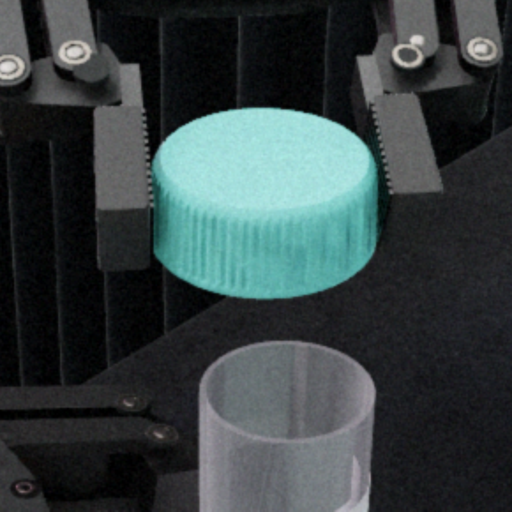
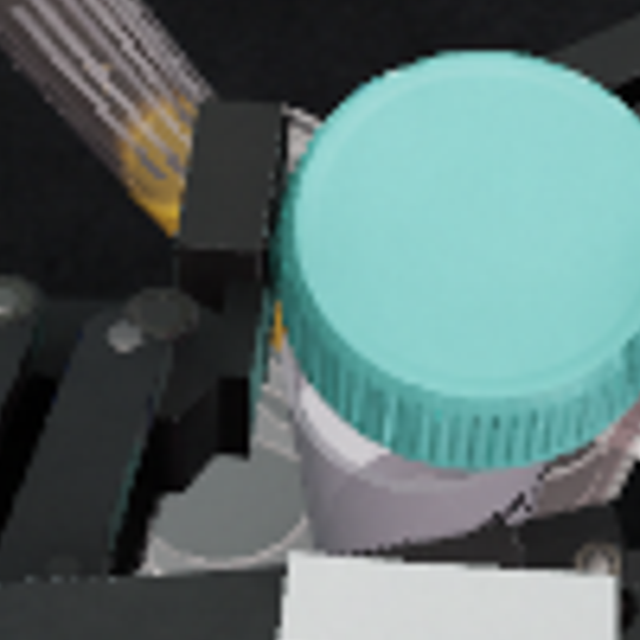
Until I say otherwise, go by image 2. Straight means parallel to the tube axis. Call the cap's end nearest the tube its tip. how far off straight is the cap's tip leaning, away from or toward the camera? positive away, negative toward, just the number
-3°

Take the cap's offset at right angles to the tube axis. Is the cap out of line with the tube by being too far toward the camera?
Yes

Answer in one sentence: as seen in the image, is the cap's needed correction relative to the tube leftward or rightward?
Its needed correction is leftward.

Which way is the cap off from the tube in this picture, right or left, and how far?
Right, 4.1 mm
